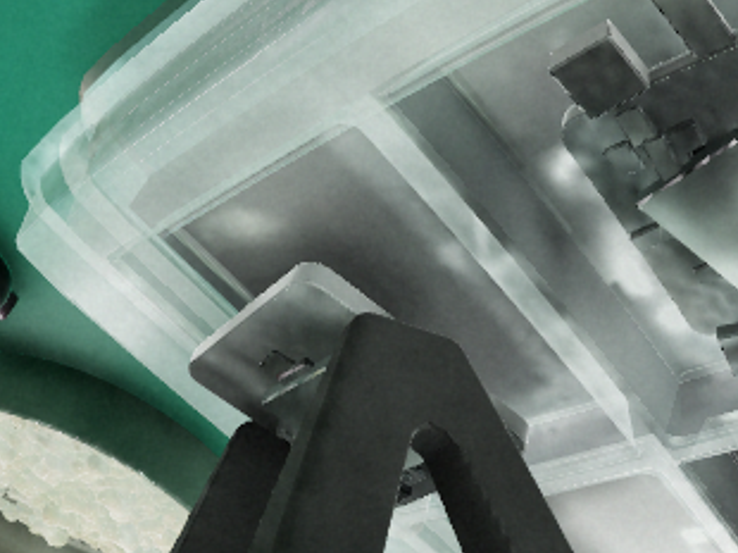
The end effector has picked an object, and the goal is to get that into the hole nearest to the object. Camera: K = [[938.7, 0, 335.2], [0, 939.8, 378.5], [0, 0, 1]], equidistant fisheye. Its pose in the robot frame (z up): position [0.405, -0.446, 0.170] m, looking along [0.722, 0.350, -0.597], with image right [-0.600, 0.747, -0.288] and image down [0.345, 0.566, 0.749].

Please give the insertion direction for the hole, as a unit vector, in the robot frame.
[0.00, 0.00, -1.00]

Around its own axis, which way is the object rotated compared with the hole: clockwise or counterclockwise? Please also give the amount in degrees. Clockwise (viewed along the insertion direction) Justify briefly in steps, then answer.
Across its leading end, its midline runs from (243, 307) to (462, 464)
Matched to the hole, that would run from (260, 297) to (444, 470)
So it's rolled about 10° counterclockwise
Answer: 10 degrees counterclockwise

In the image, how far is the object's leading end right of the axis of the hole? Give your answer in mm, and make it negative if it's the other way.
-0.8

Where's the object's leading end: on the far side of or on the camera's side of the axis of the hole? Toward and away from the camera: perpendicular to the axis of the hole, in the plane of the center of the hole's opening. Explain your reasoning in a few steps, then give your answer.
Leading end at (359, 390), hole at (378, 354)
Gap along the axis ≈ 8.6 mm
Pushed straight in, it lands at (376, 342)
Its miss has a component of 10.9 px towards the camera
Scale that way ≈ 4.62 px/mm
Offset = 10.9 / 4.62 = 2.4 mm
Answer: camera's side

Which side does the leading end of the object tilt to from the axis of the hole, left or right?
left

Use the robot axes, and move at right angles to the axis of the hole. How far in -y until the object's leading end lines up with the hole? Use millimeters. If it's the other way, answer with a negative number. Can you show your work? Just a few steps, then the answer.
Move right ≈ 0.8 mm, along [-0.47, 0.88, 0.00]
Move away from the camera ≈ 2.4 mm, along [0.88, 0.47, 0.00]
y: 0.8 × 0.88 + 2.4 × 0.47 = 1.8 mm
Answer: -1.8

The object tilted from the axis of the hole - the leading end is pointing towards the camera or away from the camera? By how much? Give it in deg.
0 degrees

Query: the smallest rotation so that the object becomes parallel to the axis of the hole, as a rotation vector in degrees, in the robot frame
[1, 1, 0]

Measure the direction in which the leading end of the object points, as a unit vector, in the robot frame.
[0.02, -0.02, -1.00]
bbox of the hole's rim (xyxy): [119, 117, 632, 507]
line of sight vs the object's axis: 53 degrees
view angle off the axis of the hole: 51 degrees
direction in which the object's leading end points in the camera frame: [0.26, -0.75, 0.60]
